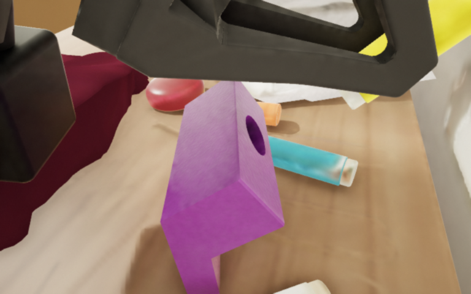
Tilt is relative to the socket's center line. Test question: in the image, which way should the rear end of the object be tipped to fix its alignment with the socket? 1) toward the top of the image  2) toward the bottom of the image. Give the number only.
2
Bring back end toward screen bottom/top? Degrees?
Toward screen bottom, 6°
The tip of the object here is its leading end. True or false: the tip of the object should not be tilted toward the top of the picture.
False
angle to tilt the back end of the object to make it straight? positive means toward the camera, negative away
-5°
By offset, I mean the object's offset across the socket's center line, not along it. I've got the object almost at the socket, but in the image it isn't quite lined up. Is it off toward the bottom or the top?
bottom
